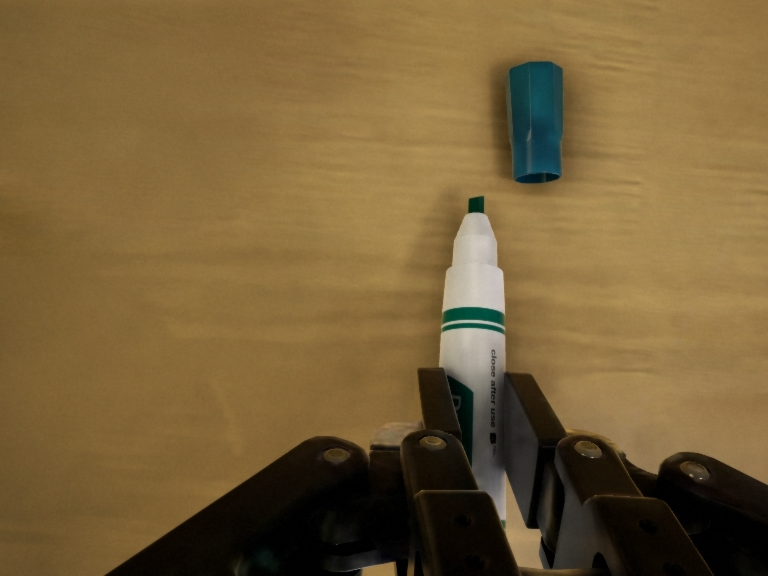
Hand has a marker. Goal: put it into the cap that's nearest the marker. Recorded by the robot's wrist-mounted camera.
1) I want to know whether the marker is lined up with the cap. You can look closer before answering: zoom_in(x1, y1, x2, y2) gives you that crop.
zoom_in(360, 120, 620, 380)
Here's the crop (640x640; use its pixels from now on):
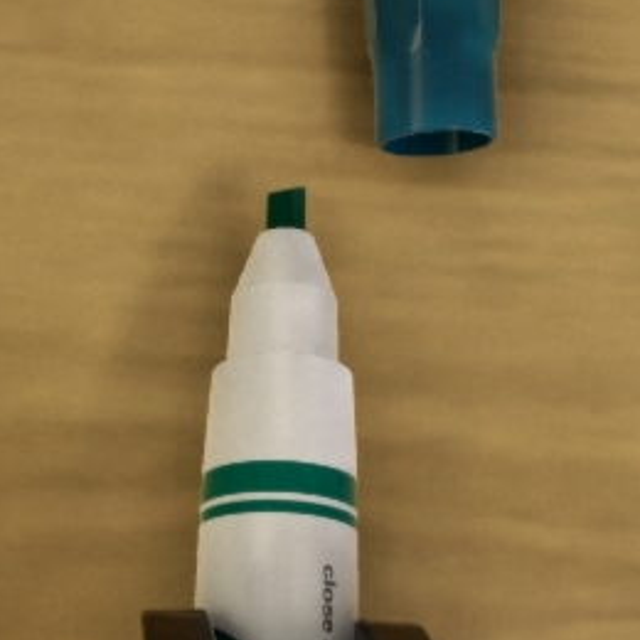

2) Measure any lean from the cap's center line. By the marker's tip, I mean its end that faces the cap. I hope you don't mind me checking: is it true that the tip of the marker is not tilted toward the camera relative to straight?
Yes

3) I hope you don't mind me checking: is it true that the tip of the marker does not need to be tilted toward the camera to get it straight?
No

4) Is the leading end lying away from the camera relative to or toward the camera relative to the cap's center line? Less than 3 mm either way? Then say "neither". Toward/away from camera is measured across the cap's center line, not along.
toward

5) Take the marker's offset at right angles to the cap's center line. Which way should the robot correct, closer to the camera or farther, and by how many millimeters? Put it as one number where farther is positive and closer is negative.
+10.0 mm

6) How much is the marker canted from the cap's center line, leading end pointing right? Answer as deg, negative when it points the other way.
2

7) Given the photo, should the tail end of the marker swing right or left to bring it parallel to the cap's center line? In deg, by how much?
right, 2°
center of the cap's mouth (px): (436, 143)
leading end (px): (290, 183)
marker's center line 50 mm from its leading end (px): (279, 600)
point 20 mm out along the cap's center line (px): (442, 305)
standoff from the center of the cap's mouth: 5.9 mm
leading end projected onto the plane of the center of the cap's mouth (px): (288, 133)
